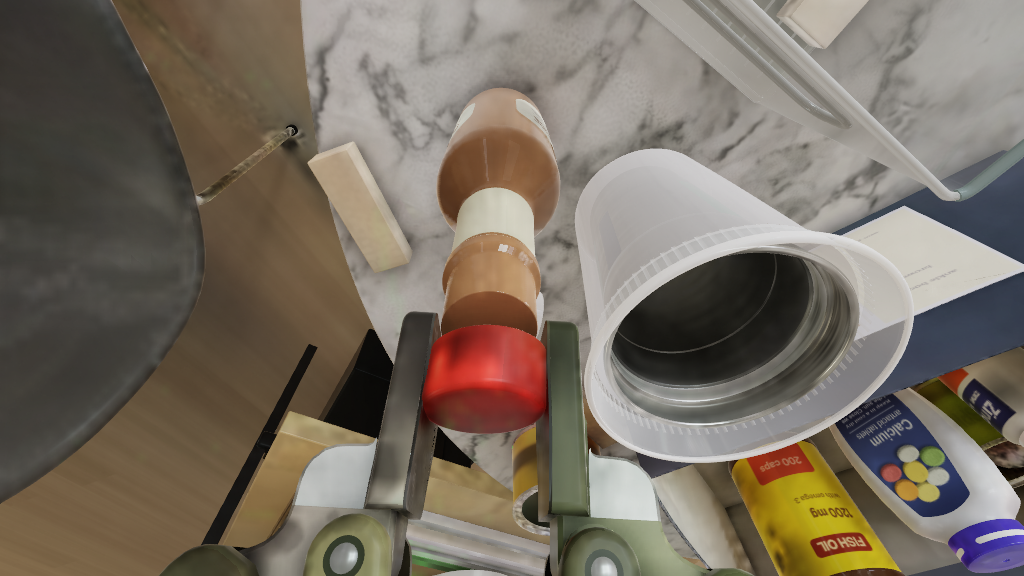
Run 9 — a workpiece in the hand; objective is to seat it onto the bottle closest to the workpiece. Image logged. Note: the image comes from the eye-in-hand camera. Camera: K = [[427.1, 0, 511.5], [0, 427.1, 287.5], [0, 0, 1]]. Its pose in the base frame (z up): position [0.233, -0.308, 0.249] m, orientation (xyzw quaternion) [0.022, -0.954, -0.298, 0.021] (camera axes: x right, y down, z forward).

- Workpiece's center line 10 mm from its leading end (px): (486, 402)
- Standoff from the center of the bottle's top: 10 mm
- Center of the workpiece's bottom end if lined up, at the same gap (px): (488, 362)
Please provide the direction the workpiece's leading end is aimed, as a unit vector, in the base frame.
[-0.02, -0.31, -0.95]
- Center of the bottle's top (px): (489, 331)
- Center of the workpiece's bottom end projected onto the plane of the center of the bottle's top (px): (489, 325)
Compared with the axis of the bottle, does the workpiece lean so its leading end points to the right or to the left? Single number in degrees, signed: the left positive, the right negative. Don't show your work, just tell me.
-1.1
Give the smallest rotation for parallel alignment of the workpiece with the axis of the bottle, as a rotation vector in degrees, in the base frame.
[18, -1, 0]
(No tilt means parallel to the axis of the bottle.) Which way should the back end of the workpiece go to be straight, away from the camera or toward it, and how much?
Toward the camera, 17.9 degrees.
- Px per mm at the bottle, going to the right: 4.3
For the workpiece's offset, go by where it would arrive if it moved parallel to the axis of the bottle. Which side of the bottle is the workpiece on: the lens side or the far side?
the lens side
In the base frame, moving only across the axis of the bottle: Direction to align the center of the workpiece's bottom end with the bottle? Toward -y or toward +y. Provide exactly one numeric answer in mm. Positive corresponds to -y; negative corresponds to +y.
-2
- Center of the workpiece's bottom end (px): (488, 356)
